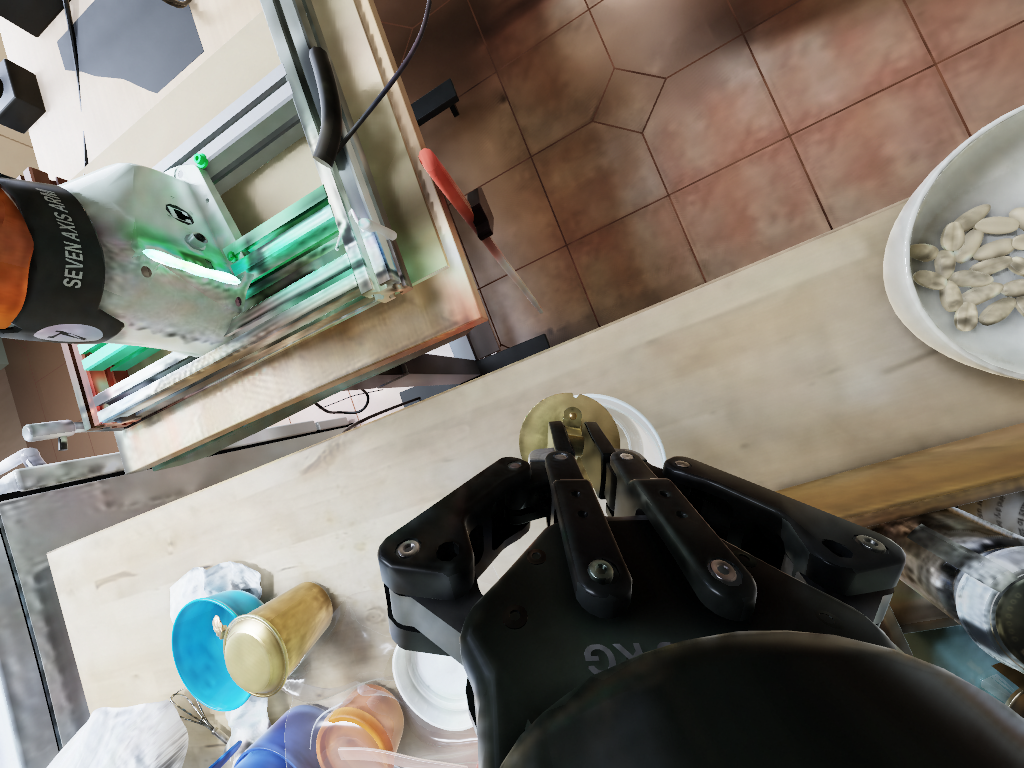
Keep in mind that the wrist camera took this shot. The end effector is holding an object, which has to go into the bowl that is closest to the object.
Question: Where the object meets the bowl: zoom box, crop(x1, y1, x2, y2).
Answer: crop(380, 290, 720, 630)
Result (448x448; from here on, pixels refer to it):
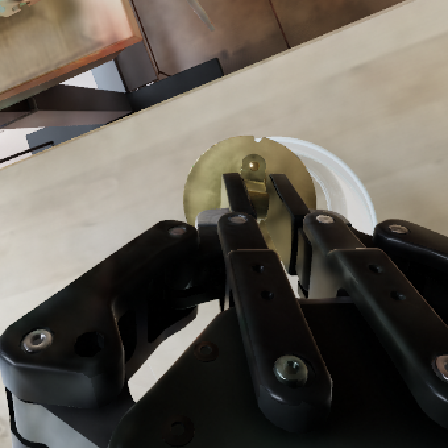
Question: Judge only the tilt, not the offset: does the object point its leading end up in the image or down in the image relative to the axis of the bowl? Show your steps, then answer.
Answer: Leading end at (248, 200)
30 mm back along its center line: (254, 206)
If it were straight, that would be at (242, 216)
The difference has a component of 10.0 px up in the image
At about 2.57 px/mm, that's 10.0 / 2.57 = 3.9 mm
Its tail end leans asin(3.9 / 30) = 7° that way, so its leading end points down in the image
Answer: down
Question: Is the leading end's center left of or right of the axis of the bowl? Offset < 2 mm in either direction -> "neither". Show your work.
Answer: Leading end at (248, 200), bowl at (277, 240)
Gap along the axis ≈ 9.8 mm
Pushed straight in, it lands at (250, 196)
Its miss has a component of 27.2 px left
Scale that way ≈ 2.15 px/mm
Offset = 27.2 / 2.15 = 12.7 mm
Answer: left
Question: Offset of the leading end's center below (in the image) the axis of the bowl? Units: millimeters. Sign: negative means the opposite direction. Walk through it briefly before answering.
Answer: Leading end at (248, 200), bowl at (277, 240)
Gap along the axis ≈ 9.8 mm
Pushed straight in, it lands at (250, 196)
Its miss has a component of 42.3 px up in the image
Scale that way ≈ 2.09 px/mm
Offset = 42.3 / 2.09 = 20.2 mm
Answer: -20.2
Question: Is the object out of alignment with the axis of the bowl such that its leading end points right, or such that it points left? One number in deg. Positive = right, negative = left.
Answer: -8
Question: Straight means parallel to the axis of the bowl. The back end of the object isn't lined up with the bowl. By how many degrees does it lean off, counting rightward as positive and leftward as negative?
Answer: +8°
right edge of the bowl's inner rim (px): (373, 247)
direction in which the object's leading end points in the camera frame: [0.10, 0.10, 0.99]
